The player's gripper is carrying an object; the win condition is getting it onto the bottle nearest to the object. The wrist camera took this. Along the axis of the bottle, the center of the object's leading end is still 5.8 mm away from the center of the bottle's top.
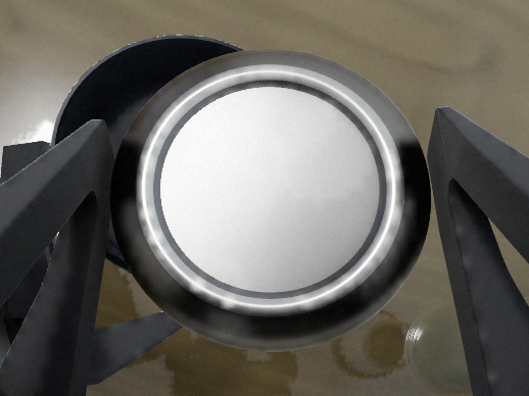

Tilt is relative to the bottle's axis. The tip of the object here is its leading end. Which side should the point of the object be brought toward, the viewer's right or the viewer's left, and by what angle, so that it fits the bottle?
The viewer's left, 5°
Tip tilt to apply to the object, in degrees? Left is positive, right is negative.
+5°
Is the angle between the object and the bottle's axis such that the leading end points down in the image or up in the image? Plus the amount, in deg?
Up, 2 degrees
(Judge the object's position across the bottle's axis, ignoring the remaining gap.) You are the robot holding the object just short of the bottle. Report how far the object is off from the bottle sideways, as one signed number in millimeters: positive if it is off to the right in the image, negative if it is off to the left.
+19.5 mm
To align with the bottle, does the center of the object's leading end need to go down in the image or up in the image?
Up
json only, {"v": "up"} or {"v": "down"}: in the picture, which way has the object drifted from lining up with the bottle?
{"v": "down"}
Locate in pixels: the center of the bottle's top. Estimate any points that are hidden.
[180, 149]
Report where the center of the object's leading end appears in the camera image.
[270, 198]
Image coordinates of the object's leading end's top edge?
[272, 59]
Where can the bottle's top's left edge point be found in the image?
[49, 133]
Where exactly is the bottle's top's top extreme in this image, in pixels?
[191, 32]
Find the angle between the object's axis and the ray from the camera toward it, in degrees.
11 degrees
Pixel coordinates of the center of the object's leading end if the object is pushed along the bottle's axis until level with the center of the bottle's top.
[268, 204]
